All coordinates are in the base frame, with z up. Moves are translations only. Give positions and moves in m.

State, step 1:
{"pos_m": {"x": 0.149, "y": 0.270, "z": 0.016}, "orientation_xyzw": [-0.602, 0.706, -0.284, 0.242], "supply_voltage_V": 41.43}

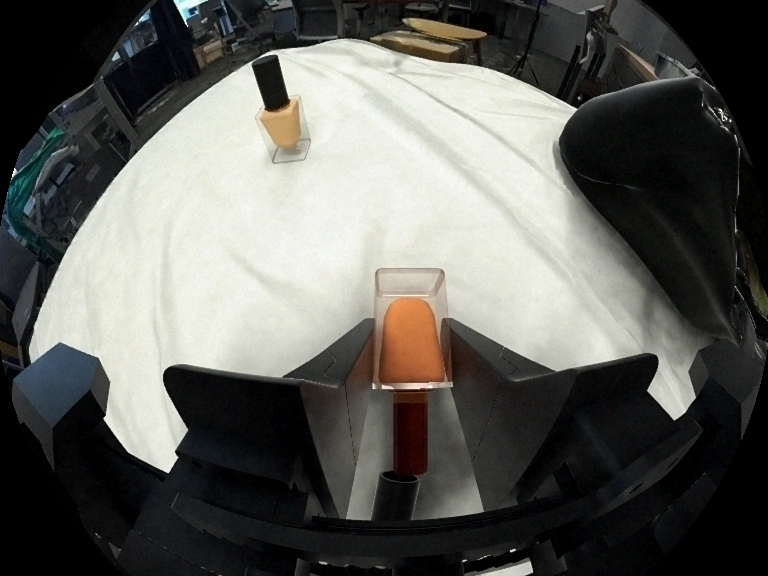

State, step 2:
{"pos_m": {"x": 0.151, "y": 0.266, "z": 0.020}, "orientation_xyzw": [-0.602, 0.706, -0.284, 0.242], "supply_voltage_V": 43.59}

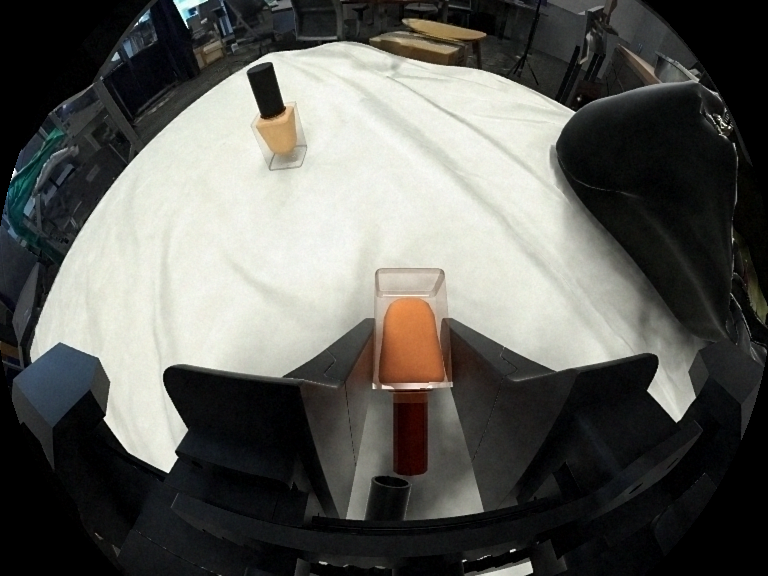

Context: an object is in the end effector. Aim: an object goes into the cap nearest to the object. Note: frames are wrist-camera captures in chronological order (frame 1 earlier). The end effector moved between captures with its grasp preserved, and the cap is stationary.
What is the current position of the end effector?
{"x": 0.151, "y": 0.266, "z": 0.020}
